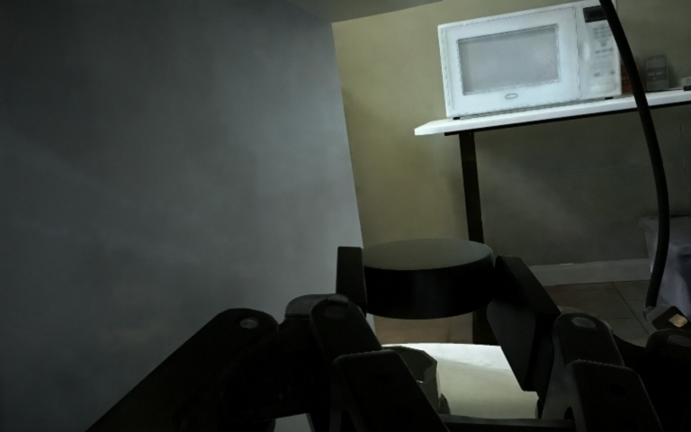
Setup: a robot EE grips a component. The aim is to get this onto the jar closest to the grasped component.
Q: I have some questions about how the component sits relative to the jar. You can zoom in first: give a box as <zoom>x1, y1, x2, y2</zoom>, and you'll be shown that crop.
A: <zoom>290, 52, 670, 432</zoom>
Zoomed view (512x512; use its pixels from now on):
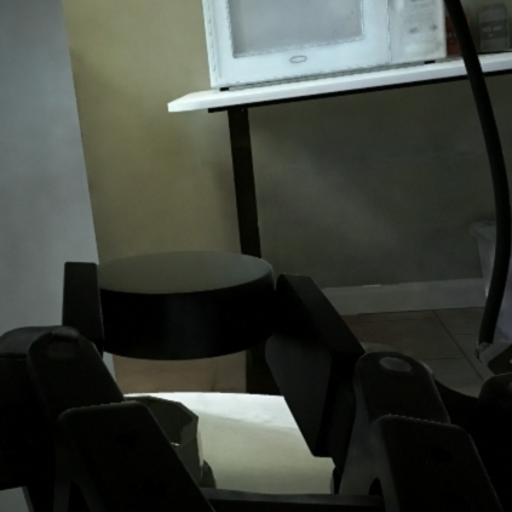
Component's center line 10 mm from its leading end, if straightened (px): (172, 288)
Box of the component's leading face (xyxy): [83, 304, 276, 362]
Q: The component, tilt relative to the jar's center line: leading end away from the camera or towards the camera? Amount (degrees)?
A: Towards, 1.1 degrees
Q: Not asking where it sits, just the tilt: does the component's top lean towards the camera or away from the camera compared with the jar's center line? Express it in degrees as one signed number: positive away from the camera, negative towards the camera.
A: +1.1
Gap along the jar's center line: 23 mm
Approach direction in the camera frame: [0.14, 0.98, 0.17]
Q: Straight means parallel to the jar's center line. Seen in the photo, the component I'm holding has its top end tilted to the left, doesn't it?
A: No
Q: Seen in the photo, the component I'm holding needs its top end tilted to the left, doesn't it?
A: Yes
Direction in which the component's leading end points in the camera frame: [0.08, 0.98, 0.15]
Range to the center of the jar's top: 18.9 cm
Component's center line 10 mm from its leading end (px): (175, 288)
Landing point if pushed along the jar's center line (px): (189, 422)
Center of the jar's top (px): (119, 429)
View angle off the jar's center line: 64.6 degrees
